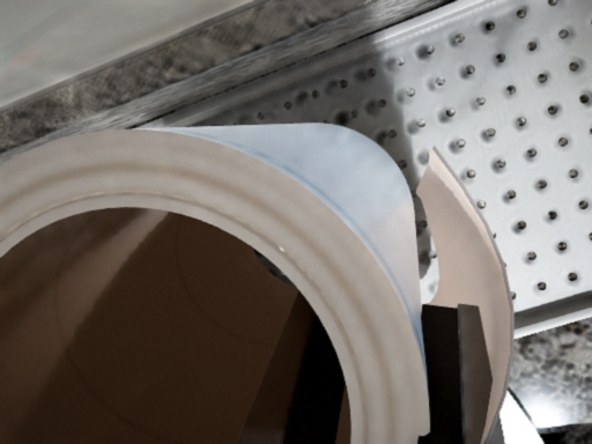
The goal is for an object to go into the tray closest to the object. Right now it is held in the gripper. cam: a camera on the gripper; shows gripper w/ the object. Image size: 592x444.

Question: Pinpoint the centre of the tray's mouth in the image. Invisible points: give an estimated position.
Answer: x=340, y=223
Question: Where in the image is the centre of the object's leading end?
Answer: x=316, y=223
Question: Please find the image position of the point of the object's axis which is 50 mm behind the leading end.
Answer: x=302, y=238
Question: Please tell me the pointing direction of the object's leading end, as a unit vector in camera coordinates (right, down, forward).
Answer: [0.16, -0.14, 0.98]
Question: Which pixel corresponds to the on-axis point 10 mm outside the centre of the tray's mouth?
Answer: x=338, y=225
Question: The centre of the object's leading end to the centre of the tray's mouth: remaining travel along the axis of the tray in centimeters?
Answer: Unclear from nearly end-on: roughly 0.00 to 1.50 cm. A side view would settle it.
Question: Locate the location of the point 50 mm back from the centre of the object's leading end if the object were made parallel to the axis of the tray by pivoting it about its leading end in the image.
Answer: x=301, y=236
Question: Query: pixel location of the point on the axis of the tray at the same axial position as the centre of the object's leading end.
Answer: x=340, y=224
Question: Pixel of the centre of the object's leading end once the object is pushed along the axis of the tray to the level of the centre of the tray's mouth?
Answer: x=317, y=222
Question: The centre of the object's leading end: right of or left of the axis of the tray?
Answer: left
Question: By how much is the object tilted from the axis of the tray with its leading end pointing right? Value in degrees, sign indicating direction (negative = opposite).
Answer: 0
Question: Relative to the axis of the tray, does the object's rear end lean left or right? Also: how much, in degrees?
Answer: 0°
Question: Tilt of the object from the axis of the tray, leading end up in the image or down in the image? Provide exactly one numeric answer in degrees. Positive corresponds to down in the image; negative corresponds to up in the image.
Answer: -1
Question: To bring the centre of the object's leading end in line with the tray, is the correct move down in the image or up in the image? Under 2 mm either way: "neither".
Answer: neither
